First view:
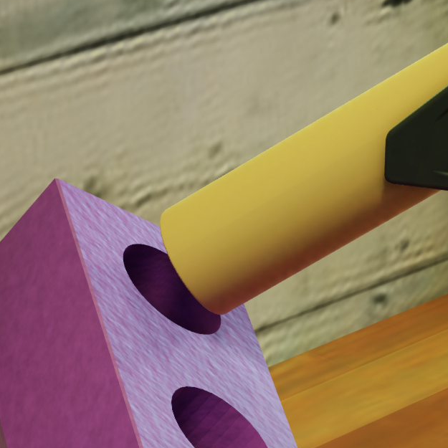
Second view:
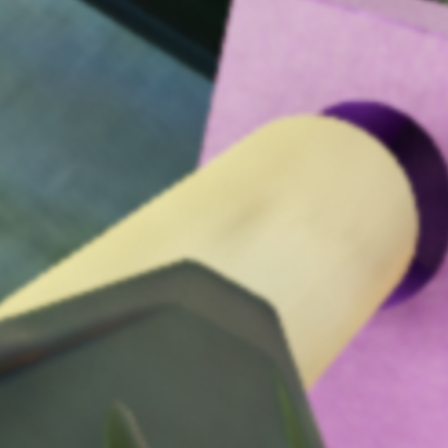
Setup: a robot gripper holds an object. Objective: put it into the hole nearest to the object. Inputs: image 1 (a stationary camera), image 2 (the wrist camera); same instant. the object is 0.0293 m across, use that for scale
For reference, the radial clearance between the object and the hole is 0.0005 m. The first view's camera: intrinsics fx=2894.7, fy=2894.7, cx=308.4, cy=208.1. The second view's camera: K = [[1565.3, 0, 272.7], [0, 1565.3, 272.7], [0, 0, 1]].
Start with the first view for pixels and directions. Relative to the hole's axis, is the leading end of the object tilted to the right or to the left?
Left
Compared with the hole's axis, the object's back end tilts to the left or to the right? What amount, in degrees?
Right, 16.8°
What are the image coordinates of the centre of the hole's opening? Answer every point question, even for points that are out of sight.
(172, 288)
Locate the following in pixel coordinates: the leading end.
(193, 262)
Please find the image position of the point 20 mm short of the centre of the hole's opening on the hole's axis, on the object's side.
(222, 233)
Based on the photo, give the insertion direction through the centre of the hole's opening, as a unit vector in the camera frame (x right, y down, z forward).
[-0.63, 0.69, 0.37]
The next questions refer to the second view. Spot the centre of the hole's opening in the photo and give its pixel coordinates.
(361, 205)
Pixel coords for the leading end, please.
(317, 216)
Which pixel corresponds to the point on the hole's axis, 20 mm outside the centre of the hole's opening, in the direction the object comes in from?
(285, 218)
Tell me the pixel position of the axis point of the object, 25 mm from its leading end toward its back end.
(253, 273)
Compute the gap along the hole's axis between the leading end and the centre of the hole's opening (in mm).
10 mm
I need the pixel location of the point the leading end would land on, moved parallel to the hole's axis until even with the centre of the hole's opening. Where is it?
(353, 210)
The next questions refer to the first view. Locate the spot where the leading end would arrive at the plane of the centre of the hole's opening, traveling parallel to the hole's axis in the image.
(169, 289)
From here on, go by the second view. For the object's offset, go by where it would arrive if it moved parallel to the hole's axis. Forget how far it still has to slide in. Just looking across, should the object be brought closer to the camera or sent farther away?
closer
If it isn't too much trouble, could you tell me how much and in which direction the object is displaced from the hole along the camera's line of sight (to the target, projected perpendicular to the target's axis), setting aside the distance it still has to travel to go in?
2 mm away from the camera
